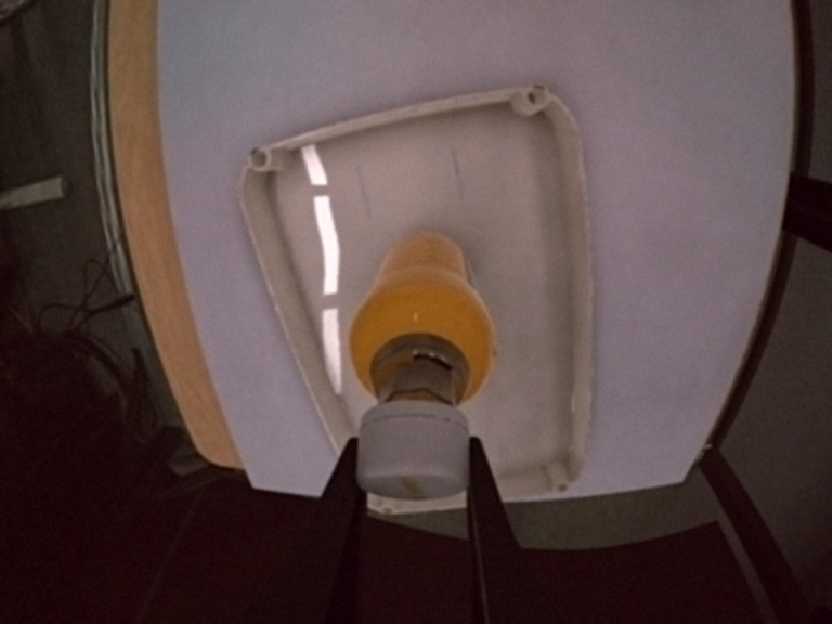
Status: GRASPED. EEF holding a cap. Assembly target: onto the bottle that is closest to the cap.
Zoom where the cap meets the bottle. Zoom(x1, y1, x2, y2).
zoom(330, 300, 520, 490)
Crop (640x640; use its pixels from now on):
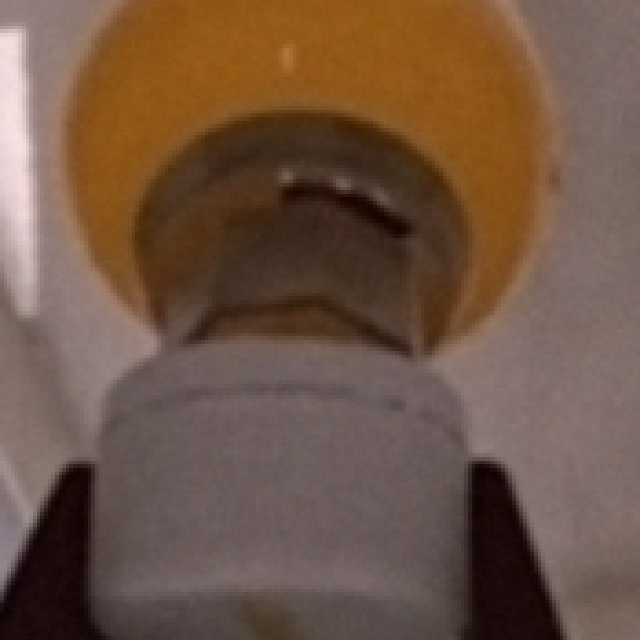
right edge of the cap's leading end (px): (466, 424)
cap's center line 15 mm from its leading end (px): (279, 588)

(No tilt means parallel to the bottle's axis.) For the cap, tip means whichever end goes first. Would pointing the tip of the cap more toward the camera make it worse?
Yes

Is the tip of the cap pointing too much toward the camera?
Yes

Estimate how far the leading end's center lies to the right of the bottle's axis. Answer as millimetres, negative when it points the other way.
-0.6
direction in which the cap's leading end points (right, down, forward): [0.02, -0.75, 0.66]
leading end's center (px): (284, 421)
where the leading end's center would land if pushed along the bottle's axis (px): (288, 356)
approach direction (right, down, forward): [0.05, -0.43, 0.90]
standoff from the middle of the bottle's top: 8.8 mm
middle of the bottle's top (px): (291, 403)

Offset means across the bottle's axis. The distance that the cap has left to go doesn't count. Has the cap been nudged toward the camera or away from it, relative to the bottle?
Toward it

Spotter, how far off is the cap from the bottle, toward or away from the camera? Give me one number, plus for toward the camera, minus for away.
+5.7 mm

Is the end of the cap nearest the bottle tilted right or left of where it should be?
left

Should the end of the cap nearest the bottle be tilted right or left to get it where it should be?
right
